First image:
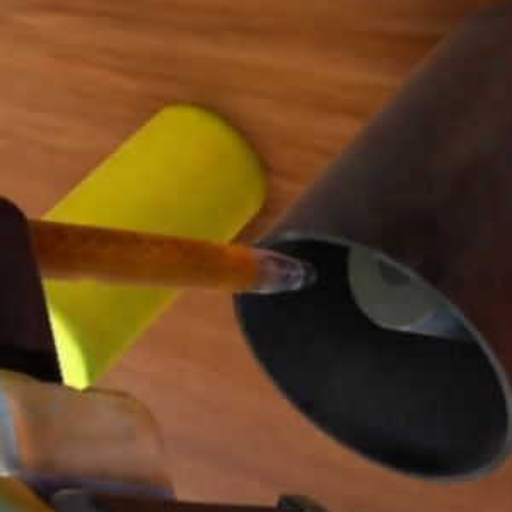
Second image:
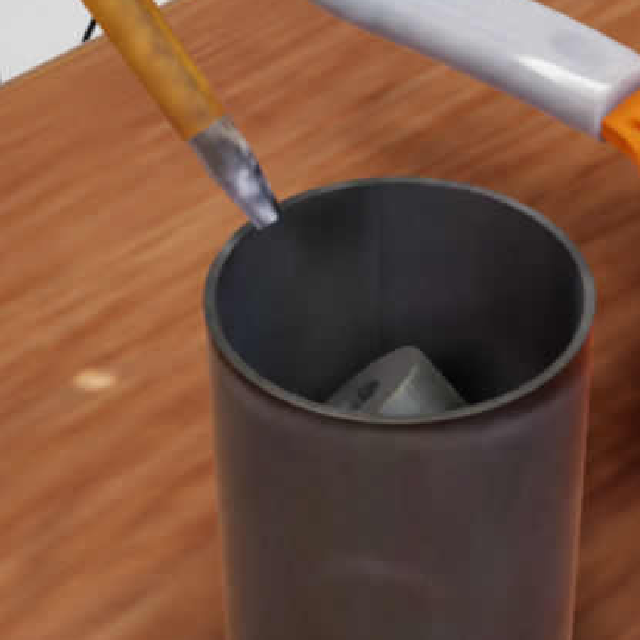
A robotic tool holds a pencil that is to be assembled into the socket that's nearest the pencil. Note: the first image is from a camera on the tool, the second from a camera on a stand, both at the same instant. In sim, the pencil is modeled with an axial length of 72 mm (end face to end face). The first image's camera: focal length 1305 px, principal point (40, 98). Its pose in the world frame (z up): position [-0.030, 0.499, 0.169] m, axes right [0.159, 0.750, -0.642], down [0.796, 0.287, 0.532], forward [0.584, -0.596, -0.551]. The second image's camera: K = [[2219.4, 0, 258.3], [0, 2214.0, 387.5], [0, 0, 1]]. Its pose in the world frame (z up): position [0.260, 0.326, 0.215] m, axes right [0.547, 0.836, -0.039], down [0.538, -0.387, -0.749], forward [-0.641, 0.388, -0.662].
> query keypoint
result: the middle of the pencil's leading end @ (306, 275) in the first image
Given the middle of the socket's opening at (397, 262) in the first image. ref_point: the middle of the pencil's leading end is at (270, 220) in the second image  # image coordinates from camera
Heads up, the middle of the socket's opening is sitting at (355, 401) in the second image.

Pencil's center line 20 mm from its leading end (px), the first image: (199, 265)
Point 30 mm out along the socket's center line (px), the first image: (241, 231)
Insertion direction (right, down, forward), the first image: [0.82, 0.20, 0.54]
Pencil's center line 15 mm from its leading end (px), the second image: (193, 109)
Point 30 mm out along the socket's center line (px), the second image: (181, 205)
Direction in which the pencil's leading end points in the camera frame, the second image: [0.57, 0.80, 0.21]
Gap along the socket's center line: 22.2 mm
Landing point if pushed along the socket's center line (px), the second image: (398, 365)
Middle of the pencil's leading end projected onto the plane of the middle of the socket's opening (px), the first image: (419, 296)
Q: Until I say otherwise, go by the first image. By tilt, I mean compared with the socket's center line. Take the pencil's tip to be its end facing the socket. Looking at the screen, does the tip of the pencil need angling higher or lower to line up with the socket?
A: Lower
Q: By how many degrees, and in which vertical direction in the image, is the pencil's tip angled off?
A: 3° up
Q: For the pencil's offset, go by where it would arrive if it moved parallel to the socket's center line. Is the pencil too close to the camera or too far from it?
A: Too close
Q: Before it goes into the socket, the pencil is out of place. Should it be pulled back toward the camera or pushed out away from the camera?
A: Pushed out
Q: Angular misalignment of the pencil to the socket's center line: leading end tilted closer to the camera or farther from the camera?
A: Farther
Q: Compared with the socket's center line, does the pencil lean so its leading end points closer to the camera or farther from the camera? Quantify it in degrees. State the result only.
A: 6 deg farther
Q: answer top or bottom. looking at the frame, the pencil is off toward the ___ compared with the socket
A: bottom
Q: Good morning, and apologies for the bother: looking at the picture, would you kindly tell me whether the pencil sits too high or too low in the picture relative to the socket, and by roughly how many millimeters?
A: Too low, by 4.0 mm
